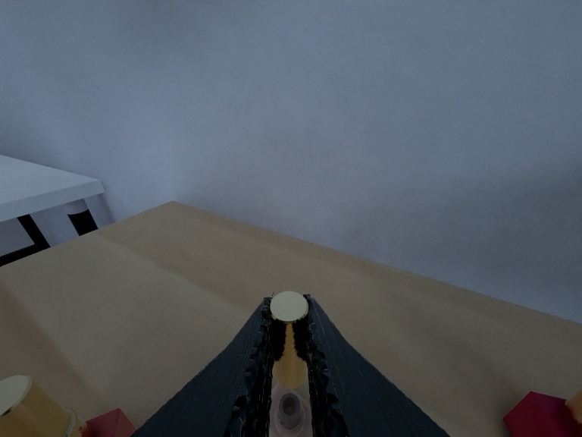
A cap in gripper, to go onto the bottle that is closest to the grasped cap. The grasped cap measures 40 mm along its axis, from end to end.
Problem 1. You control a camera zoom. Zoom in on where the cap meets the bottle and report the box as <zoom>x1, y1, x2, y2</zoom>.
<zoom>210, 267, 380, 437</zoom>
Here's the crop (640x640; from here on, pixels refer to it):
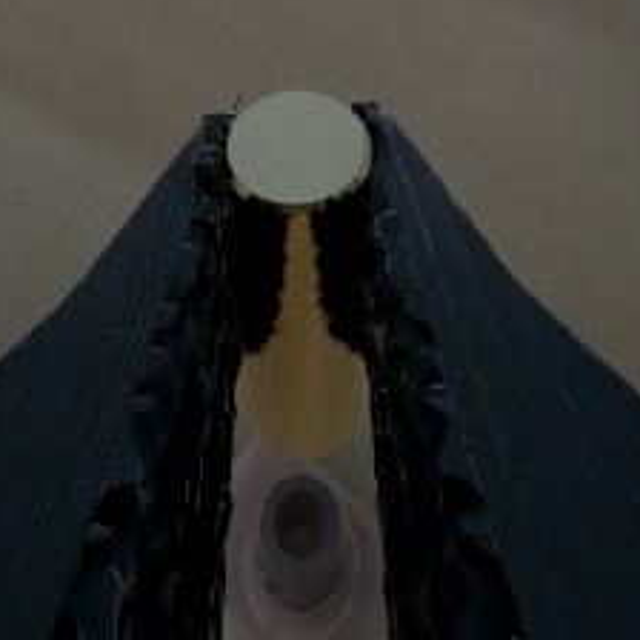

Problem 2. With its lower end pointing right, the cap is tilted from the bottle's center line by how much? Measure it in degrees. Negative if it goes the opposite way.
0.9

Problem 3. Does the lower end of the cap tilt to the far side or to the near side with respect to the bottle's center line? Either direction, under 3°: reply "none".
none

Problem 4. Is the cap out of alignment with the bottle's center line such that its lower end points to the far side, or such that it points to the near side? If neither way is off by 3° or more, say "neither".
neither

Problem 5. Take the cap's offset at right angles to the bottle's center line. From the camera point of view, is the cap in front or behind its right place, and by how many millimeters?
Behind, 6.8 mm

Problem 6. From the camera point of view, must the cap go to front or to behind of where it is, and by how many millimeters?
To front, 6.8 mm
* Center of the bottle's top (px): (300, 523)
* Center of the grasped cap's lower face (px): (305, 378)
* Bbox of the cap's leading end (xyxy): [237, 310, 373, 458]
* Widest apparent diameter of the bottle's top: 106 px
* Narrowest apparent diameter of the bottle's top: 85 px
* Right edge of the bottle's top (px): (343, 522)
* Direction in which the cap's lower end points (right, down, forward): [0.02, 0.89, 0.46]
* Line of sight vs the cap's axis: 27.7°
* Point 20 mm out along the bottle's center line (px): (298, 436)
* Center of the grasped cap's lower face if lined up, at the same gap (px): (299, 445)
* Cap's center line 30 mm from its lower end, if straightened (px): (303, 211)
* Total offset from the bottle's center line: 6.8 mm
